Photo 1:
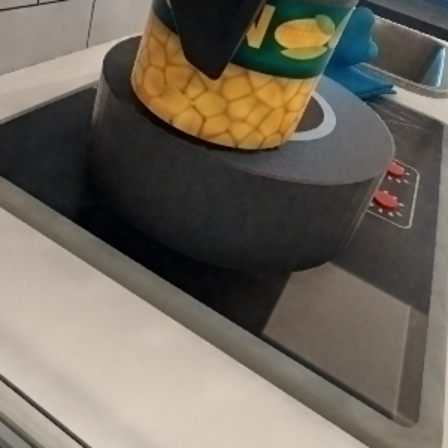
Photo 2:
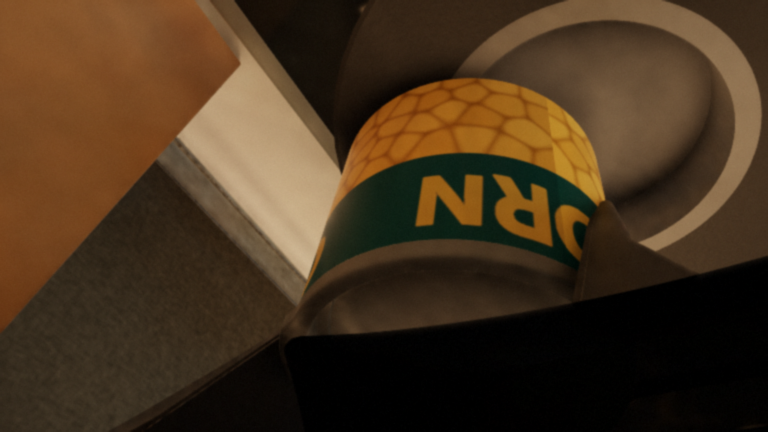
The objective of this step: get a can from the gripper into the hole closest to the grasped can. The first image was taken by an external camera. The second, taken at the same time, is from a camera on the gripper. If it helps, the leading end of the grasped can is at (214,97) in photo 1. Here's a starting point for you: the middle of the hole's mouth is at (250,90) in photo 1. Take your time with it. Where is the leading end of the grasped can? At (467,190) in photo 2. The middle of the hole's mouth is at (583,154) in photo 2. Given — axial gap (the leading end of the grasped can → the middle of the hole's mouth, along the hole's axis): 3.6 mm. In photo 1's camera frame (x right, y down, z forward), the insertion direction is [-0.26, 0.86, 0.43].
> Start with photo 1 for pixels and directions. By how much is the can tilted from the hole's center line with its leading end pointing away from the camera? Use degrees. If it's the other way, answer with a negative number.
1.4
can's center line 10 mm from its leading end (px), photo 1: (222,75)
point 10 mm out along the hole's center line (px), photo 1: (257,70)
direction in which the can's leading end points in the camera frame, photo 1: [-0.30, 0.84, 0.46]
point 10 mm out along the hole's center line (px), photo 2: (588,176)
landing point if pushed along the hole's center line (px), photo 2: (467,183)
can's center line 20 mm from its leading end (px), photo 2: (464,243)
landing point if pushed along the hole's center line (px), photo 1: (211,106)
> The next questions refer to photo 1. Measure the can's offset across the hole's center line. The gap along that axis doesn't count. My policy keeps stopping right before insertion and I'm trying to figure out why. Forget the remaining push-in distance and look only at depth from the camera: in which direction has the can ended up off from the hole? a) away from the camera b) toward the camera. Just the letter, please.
b
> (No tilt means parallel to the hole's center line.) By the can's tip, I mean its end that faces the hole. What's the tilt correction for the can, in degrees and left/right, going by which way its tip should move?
2.7° right
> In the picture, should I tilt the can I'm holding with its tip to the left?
No
